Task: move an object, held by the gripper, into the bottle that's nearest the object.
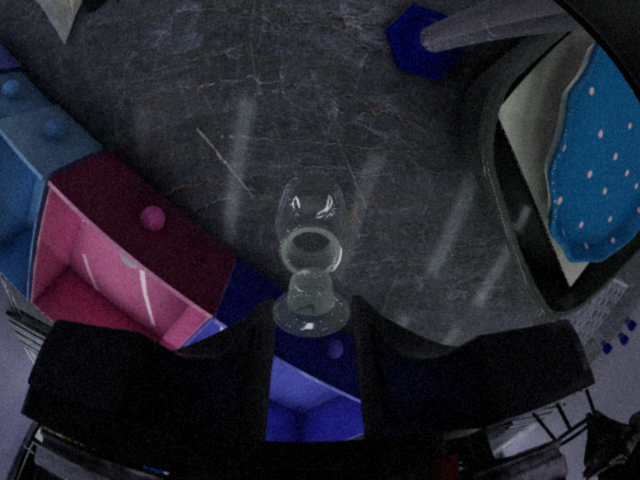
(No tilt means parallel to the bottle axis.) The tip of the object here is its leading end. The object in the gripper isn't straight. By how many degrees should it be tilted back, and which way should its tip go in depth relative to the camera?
9°, tip away from the camera
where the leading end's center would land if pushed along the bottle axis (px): [311, 277]
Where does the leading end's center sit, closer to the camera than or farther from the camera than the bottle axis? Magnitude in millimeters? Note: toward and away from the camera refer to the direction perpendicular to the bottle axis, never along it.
farther, 15.5 mm
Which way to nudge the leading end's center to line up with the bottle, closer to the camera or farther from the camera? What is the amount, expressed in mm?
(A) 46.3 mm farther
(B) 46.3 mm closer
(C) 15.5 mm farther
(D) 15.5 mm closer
D
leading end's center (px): [310, 281]
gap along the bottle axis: 4.2 mm
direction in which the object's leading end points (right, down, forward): [-0.03, -0.62, 0.78]
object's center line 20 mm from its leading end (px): [311, 311]
